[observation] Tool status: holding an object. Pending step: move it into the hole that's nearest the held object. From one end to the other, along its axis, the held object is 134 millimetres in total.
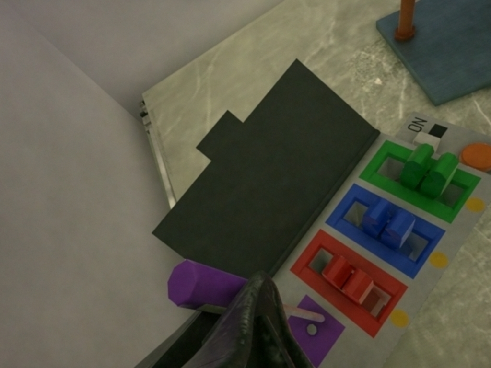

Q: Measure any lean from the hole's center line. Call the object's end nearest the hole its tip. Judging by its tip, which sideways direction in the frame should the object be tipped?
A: Left
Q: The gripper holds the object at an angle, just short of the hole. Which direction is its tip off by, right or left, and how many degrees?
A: Right, 15.7 degrees
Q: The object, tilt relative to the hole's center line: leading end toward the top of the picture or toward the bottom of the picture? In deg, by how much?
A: down, 4.1 deg
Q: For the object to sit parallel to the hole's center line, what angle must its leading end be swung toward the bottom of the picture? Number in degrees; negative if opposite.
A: -4.1
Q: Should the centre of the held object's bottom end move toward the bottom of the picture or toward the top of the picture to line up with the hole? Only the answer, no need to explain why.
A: down
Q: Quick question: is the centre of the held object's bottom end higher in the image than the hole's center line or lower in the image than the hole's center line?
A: higher
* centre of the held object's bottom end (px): (323, 318)
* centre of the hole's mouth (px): (311, 329)
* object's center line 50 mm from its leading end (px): (287, 309)
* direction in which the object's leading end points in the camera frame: [0.60, 0.43, 0.68]
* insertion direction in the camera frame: [0.37, 0.42, 0.83]
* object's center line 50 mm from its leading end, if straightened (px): (310, 315)
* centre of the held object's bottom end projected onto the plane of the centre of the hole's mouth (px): (323, 319)
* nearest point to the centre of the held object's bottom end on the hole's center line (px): (310, 329)
